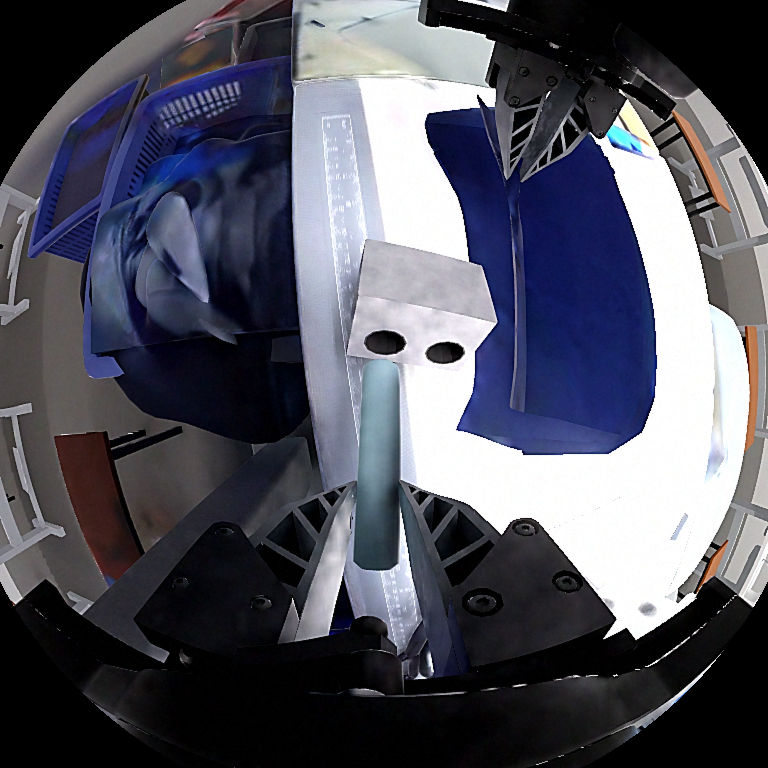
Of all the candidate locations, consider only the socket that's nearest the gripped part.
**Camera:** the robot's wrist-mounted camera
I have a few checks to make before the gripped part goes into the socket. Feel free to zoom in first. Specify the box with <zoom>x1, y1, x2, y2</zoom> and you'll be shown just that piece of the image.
<zoom>230, 290, 470, 530</zoom>
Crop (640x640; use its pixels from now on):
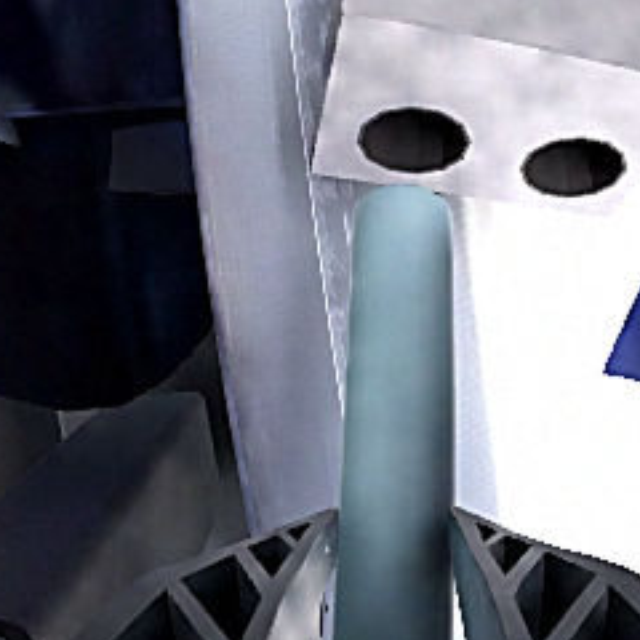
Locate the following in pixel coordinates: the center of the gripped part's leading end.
[403, 200]
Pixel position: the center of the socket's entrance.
[413, 142]
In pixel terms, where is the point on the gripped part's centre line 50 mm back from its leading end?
[396, 472]
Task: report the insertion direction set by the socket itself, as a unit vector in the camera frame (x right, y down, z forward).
[0.03, -0.87, 0.49]
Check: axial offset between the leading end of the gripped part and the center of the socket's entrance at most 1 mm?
no
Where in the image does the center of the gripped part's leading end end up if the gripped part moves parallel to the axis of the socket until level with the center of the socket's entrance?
[405, 146]
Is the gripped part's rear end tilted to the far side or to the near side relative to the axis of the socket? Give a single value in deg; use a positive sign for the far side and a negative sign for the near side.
0
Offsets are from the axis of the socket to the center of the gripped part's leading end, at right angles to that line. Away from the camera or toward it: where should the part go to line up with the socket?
Toward it
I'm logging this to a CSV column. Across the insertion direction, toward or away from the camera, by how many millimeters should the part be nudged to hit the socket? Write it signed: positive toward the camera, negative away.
1.6
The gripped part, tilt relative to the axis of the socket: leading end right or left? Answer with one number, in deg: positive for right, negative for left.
-1
